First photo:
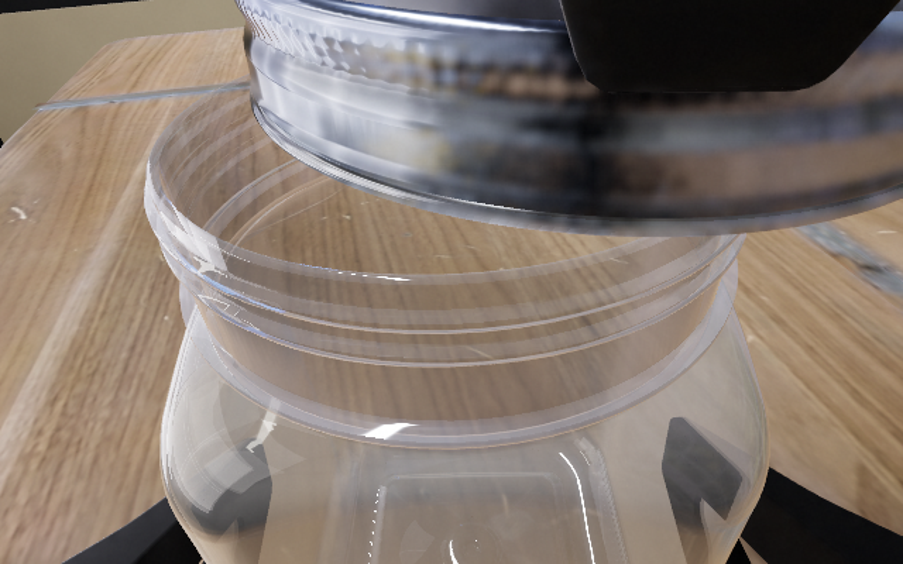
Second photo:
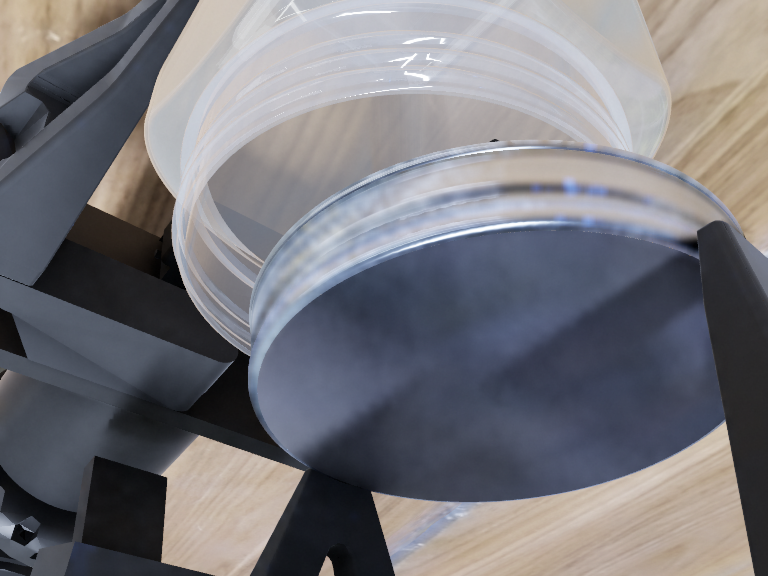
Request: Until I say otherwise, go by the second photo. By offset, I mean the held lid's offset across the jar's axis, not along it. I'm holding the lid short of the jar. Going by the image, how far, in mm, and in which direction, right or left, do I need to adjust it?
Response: 14 mm, left
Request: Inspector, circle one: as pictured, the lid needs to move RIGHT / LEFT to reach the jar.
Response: Left
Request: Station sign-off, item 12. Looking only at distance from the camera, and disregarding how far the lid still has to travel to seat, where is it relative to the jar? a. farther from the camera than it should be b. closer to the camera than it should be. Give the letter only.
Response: a
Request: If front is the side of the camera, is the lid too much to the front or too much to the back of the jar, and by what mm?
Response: Too much to the back, 11 mm.
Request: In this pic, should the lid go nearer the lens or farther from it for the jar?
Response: Nearer
